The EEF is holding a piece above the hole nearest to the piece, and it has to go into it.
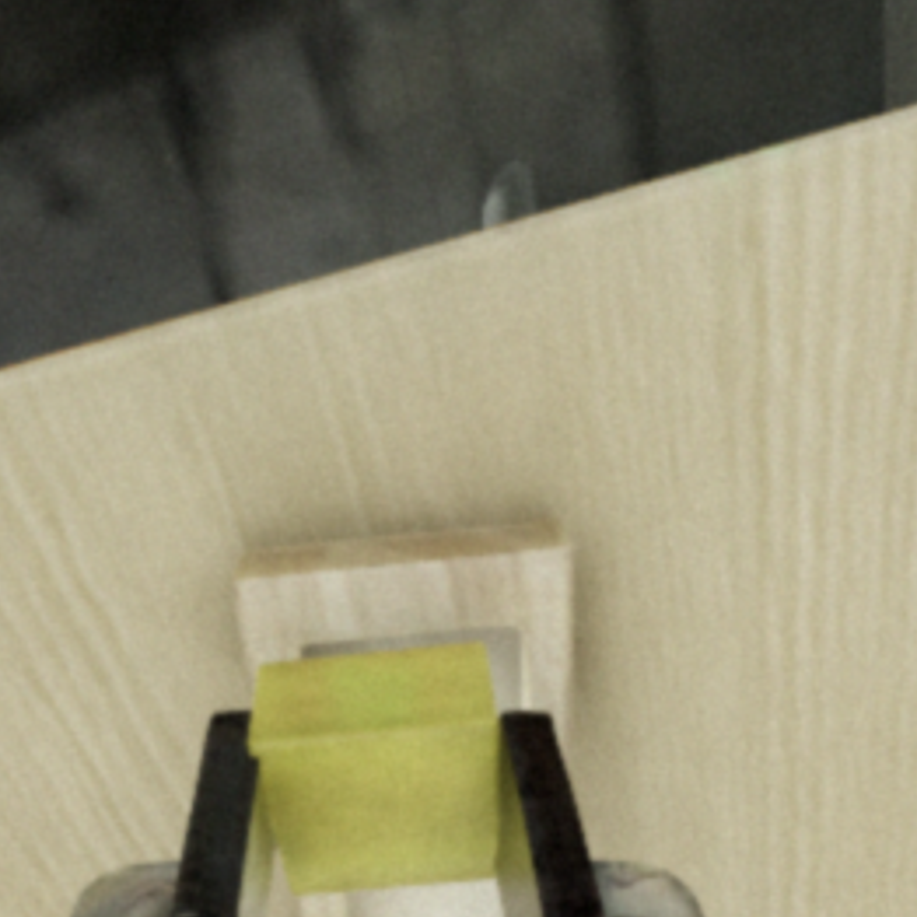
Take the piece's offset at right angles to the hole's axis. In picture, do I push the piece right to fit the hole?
Yes

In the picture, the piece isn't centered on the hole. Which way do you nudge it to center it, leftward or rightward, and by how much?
Rightward, 6 mm

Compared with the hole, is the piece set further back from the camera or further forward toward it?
Further forward

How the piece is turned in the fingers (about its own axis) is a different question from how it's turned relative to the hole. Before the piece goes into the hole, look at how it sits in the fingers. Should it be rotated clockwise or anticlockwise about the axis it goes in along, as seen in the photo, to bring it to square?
It should be rotated clockwise.

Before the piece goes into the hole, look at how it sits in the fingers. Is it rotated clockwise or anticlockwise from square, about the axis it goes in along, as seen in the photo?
It's rotated anticlockwise from square.

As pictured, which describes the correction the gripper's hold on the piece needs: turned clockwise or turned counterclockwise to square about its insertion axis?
It needs to be turned clockwise.

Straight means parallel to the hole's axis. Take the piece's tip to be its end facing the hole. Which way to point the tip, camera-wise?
Away from the camera.

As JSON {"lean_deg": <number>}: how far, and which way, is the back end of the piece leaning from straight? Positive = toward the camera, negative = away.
{"lean_deg": -10}

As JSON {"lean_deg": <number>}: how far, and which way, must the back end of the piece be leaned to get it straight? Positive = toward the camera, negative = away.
{"lean_deg": 10}
